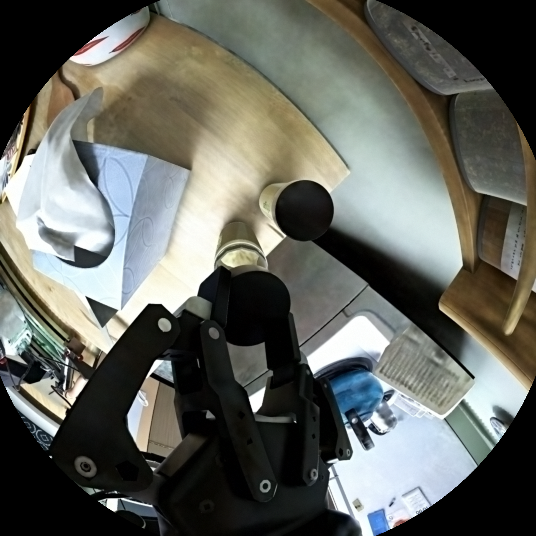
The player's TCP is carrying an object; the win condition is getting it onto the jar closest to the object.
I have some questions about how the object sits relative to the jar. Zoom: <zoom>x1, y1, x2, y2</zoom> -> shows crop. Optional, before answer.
<zoom>180, 190, 320, 330</zoom>
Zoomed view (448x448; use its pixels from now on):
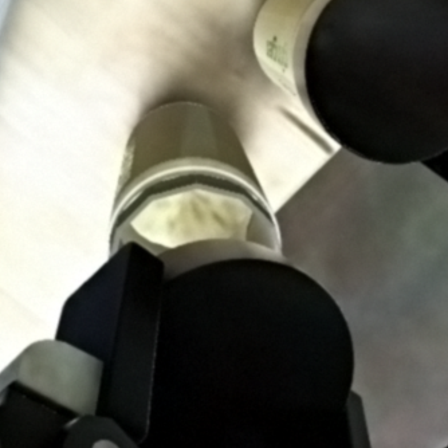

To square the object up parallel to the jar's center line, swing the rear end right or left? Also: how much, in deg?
Left, 14°

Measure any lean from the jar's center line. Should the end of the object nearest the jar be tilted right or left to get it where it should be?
right

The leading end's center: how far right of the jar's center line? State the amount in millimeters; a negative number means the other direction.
0.6

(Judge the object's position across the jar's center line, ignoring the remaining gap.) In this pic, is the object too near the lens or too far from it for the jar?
Too far

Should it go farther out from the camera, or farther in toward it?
Farther in toward the camera, 2.9 mm.

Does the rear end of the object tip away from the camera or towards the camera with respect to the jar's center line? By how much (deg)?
Towards, 5°

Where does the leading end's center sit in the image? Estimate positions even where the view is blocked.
(213,361)

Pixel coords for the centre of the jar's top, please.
(196,269)

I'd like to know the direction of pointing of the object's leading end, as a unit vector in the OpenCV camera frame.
[-0.41, -0.26, 0.88]

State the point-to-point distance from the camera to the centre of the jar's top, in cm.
15.9 cm

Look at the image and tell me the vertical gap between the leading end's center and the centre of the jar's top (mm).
37.9 mm

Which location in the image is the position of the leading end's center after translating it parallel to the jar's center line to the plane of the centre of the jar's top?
(200,279)
